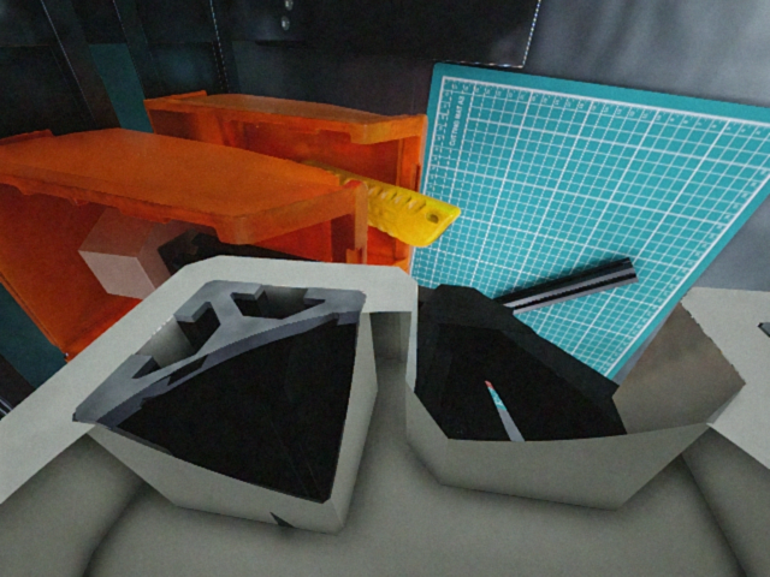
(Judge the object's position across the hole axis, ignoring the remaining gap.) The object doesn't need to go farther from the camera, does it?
No, it doesn't.
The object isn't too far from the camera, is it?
Yes, it is.
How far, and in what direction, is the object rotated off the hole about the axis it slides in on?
18 degrees counterclockwise
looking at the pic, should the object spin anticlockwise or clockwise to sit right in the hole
clockwise
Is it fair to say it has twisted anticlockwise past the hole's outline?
Yes
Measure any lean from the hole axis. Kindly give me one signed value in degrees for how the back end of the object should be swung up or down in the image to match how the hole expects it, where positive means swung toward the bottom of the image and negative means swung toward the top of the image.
-7°
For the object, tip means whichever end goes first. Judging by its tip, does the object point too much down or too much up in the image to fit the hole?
up
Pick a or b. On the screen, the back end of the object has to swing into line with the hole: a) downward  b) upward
b
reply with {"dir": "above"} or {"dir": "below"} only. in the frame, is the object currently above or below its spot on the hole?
{"dir": "below"}
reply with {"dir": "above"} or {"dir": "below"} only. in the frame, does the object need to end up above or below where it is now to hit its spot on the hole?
{"dir": "above"}
